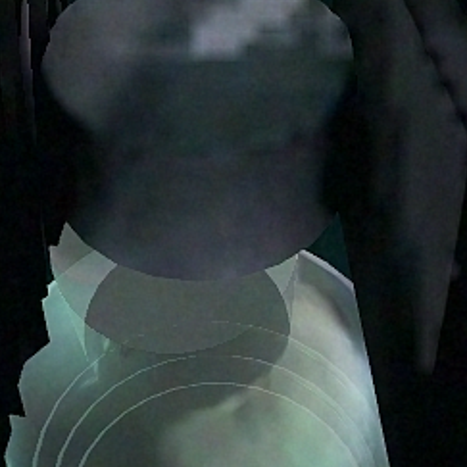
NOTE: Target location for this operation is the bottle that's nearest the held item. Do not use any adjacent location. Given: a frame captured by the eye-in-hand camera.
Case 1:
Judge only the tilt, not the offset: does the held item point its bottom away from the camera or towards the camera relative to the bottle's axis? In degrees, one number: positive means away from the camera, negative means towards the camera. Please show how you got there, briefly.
Bottom at x=199, y=175
10 mm back along its center line: x=198, y=84
If it were straight, that would be at x=193, y=105
The difference has a component of 22.9 px away from the camera
At about 10.25 px/mm, that's 22.9 / 10.25 = 2.2 mm
Its top leans asin(2.2 / 10) = 13° that way, so its bottom points towards the camera
Final answer: -13
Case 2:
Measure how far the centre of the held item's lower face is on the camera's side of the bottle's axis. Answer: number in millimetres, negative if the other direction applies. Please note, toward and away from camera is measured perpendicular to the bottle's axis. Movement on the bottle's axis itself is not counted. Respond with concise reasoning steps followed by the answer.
Bottom at x=199, y=175, bottle at x=172, y=237
Gap along the axis ≈ 5.1 mm
Pushed straight on, it lands at x=201, y=205
Its miss has a component of 29.4 px away from the camera
Scale that way ≈ 9.73 px/mm
Offset = 29.4 / 9.73 = 3.0 mm
Final answer: -3.0
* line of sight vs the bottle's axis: 29 degrees
